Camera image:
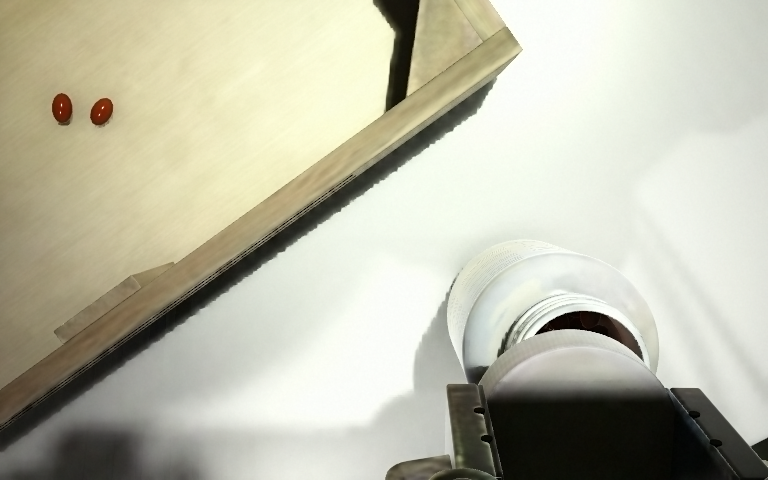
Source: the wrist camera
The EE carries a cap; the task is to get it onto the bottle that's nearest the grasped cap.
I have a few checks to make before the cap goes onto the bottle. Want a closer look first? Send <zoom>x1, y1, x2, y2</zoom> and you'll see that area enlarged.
<zoom>320, 40, 760, 480</zoom>
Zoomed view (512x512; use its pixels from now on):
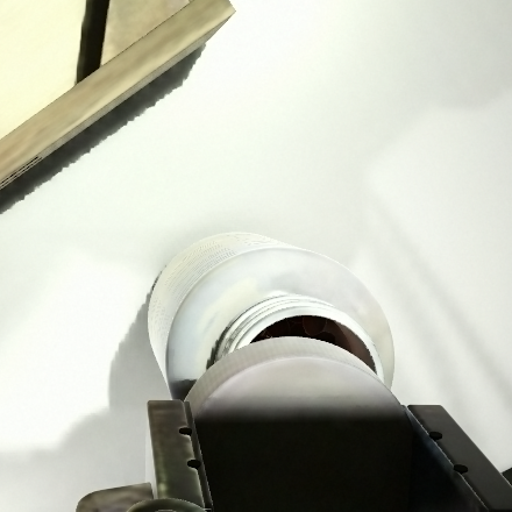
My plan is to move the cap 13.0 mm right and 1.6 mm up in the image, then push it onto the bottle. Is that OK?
Not yet. Swing the cap's back end 5.5° up in the image, pivoting on its leading end. Then make that move, and slide it straight on.
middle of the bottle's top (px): x=306, y=385
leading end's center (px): x=286, y=446
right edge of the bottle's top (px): x=386, y=385
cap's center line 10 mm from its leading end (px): x=299, y=469
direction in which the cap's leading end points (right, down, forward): [0.01, -0.16, 0.99]
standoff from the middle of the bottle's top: 39.7 mm
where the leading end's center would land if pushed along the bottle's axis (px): x=246, y=393
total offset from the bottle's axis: 13.1 mm
